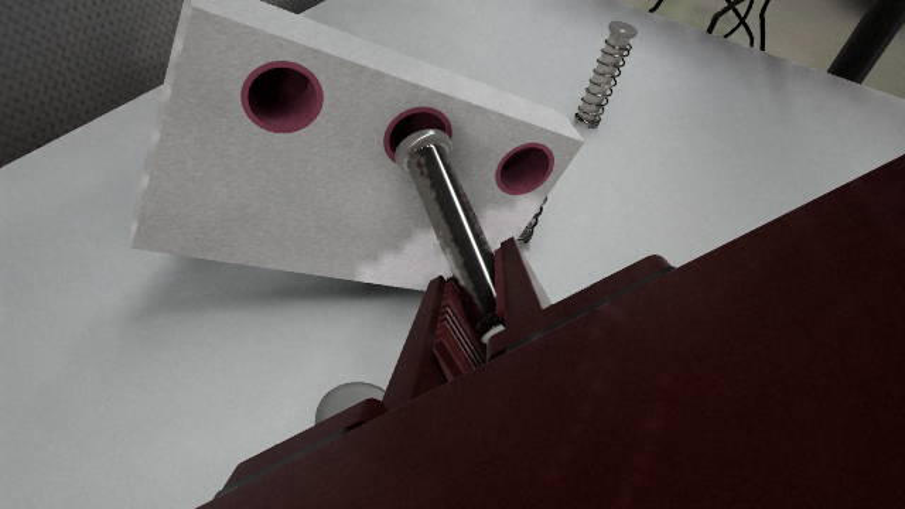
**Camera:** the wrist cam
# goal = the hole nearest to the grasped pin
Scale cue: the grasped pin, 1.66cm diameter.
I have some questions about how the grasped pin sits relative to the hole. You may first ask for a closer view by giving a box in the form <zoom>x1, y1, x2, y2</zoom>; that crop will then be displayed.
<zoom>290, 50, 590, 350</zoom>
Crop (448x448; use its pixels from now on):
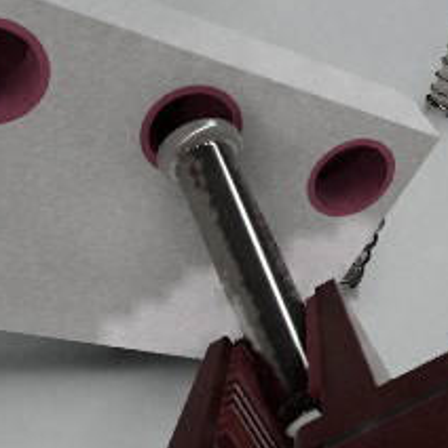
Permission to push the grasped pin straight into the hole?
Not yet. Swing the grasped pin's tail end 16° to the near side, pivoting on its leading end. Then push it straight in.
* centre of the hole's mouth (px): [191, 132]
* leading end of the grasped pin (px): [196, 146]
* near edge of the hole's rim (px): [175, 98]
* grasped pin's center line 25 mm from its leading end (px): [242, 250]
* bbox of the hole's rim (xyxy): [148, 93, 234, 168]
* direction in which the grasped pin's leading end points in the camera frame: [-0.35, -0.83, 0.44]
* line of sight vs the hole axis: 36°
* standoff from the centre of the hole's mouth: 5.0 mm
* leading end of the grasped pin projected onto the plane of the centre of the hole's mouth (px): [190, 132]
